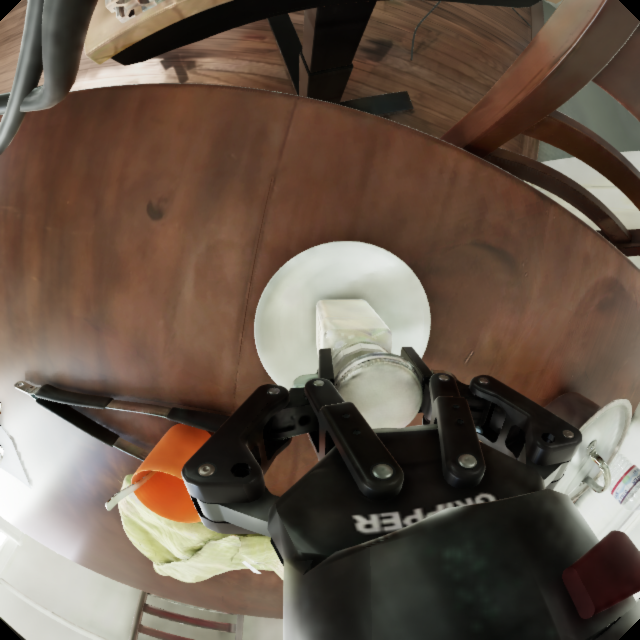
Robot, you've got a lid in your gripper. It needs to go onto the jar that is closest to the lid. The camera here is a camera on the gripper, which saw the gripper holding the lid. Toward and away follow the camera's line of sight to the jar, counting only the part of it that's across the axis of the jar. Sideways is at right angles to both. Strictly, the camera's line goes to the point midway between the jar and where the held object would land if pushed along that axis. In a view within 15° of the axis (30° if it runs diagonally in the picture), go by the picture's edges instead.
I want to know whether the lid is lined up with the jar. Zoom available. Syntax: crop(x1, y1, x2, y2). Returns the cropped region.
crop(260, 280, 420, 440)
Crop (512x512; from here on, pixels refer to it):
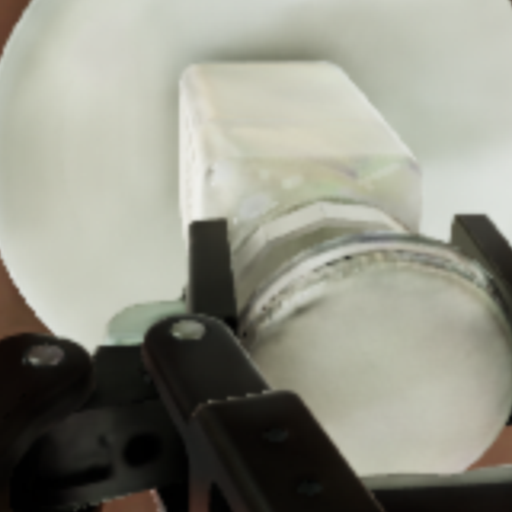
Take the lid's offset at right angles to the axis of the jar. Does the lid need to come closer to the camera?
No.
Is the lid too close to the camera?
Yes.
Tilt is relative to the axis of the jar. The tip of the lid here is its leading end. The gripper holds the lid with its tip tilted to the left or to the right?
The tip is tilted to the right.
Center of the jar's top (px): x=333, y=321
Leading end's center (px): x=370, y=360
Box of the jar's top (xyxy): [220, 217, 441, 414]
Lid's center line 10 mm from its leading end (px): x=381, y=397
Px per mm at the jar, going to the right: 5.9
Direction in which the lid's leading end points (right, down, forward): [0.00, -0.32, 0.95]
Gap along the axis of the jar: 0.017 m
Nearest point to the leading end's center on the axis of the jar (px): x=355, y=376
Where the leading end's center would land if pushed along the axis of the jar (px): x=346, y=306
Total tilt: 3.4 degrees
